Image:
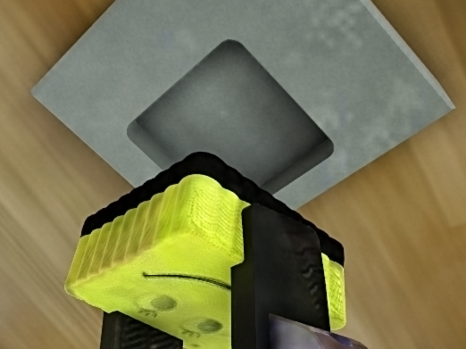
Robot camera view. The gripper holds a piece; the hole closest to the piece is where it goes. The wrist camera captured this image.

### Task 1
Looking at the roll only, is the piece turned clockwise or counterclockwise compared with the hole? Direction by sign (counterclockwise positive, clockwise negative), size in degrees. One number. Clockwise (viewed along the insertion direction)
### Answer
1.0
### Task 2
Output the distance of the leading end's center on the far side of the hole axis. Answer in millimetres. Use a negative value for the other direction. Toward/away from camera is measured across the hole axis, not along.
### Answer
-1
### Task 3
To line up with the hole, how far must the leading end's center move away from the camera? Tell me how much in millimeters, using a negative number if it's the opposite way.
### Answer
1
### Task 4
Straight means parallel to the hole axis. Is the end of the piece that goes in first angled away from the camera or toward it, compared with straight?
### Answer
toward
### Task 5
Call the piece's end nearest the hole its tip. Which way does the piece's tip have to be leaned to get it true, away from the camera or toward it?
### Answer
Away
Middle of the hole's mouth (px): [227, 140]
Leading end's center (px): [210, 233]
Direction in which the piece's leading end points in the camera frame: [0.16, -0.74, 0.65]
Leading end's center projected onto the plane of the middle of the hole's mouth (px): [227, 137]
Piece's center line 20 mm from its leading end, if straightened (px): [199, 289]
